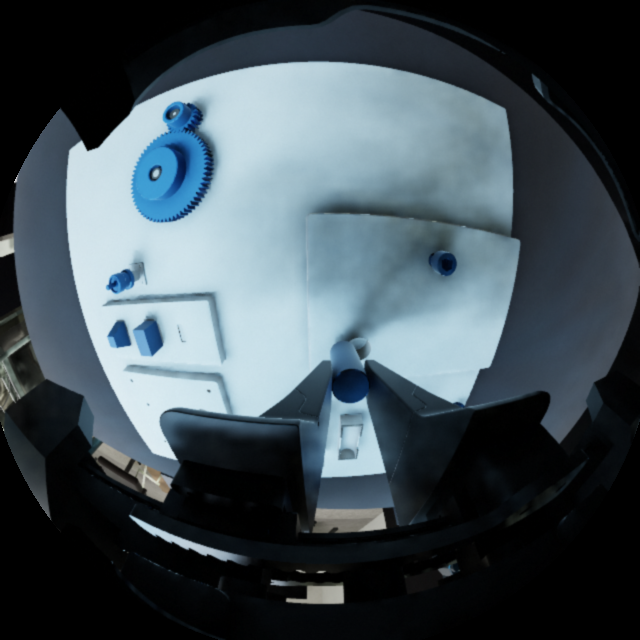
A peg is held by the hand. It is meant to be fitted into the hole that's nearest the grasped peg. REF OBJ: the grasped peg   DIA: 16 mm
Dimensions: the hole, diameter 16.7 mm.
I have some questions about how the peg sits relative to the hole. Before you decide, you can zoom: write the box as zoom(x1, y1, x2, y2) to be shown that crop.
zoom(260, 330, 410, 480)
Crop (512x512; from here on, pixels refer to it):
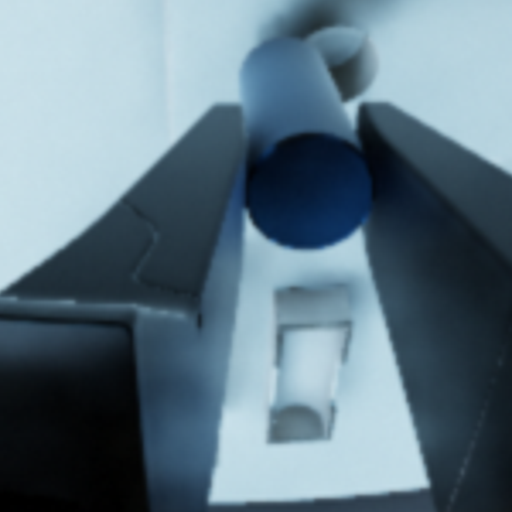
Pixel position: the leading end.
[283, 79]
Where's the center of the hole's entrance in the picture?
[335, 67]
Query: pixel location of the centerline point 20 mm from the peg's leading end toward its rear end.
[292, 116]
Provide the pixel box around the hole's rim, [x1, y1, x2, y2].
[290, 27, 379, 104]
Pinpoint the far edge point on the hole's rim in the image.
[343, 103]
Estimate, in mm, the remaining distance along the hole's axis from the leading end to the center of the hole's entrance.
4.4 mm
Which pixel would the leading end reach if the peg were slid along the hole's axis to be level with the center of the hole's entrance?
[280, 67]
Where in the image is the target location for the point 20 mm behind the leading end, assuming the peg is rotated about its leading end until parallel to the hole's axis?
[295, 145]
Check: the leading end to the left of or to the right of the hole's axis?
left
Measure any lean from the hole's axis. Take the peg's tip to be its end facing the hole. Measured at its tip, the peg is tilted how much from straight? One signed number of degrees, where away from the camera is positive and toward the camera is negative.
+15°
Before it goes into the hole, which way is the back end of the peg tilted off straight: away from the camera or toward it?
The back end is tilted 15° toward the camera.
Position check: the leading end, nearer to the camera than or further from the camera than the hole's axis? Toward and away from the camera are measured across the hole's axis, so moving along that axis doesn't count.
nearer
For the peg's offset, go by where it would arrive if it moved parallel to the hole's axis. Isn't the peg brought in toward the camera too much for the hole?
Yes
